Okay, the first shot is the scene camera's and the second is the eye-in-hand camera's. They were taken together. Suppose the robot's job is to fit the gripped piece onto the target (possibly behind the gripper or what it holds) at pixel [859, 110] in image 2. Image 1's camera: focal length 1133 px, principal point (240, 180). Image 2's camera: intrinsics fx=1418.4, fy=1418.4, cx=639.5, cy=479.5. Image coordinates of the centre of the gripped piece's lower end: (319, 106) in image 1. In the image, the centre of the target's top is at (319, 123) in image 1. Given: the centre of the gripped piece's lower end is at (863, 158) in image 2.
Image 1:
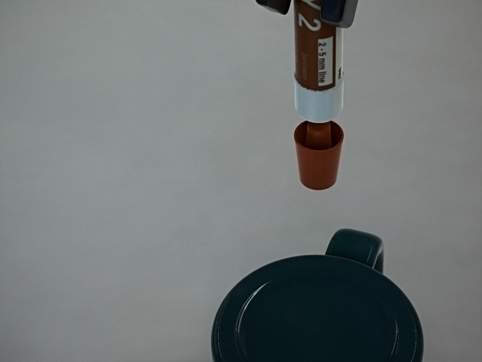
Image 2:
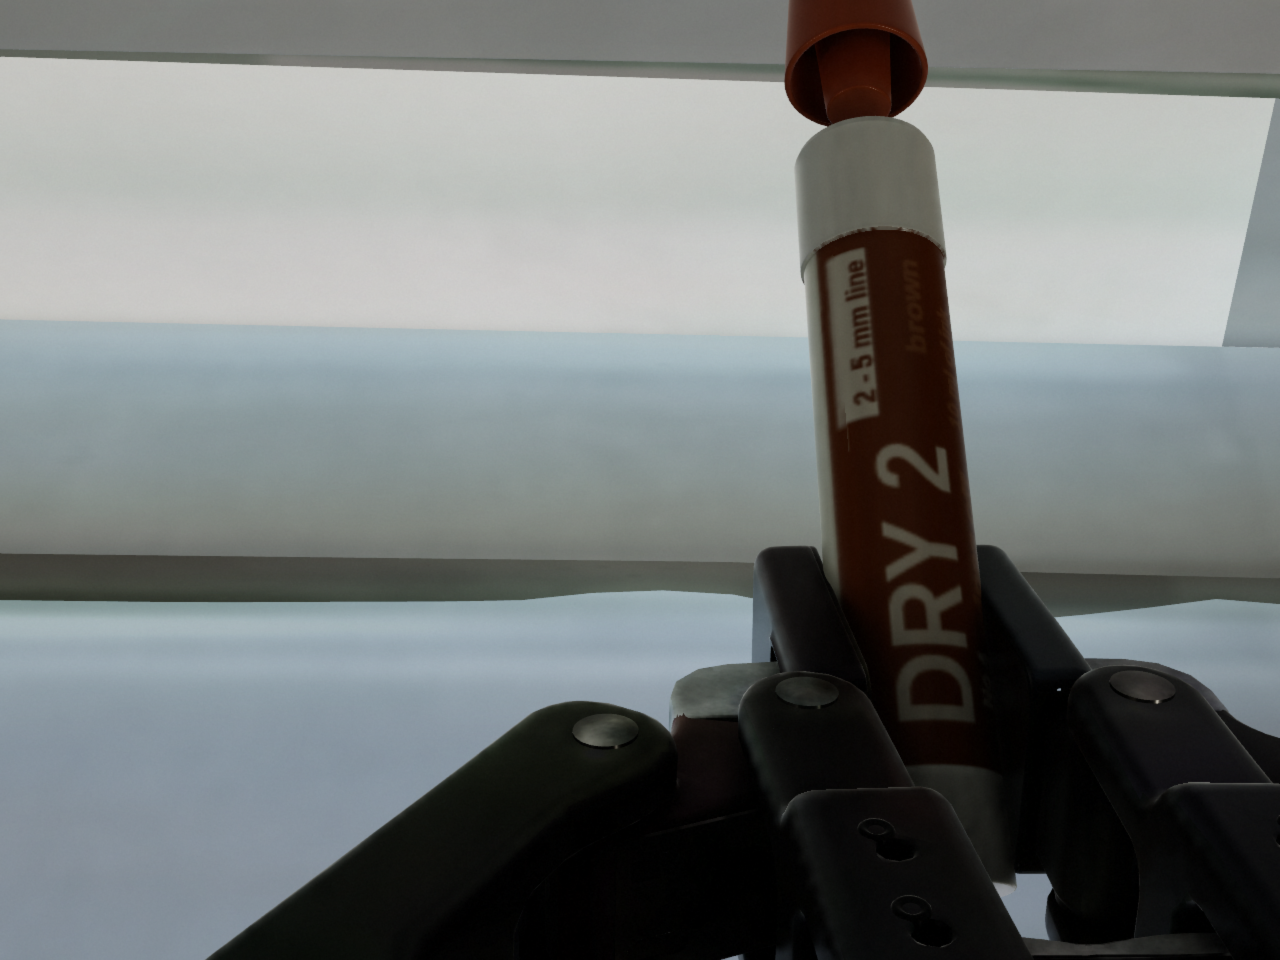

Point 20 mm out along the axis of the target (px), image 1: (319, 82)
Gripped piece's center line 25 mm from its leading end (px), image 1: (319, 56)
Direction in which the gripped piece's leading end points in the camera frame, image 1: [0.05, 0.66, 0.75]
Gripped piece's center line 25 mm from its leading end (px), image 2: (879, 327)
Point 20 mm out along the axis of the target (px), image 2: (871, 231)
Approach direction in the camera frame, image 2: [0.00, -0.87, 0.49]
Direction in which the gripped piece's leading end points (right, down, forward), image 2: [-0.01, -0.91, 0.42]
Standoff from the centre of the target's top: 8.2 mm
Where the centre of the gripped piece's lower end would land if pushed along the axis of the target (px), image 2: (858, 110)
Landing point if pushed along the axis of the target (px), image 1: (318, 123)
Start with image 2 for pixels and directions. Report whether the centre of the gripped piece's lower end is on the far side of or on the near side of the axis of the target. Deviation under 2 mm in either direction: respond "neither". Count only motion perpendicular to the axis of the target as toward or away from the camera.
neither
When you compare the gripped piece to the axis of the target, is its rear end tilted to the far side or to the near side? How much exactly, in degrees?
4.0 degrees to the far side
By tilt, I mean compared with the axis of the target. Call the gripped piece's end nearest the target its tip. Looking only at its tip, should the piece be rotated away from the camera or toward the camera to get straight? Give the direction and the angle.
Away from the camera, 4.0°
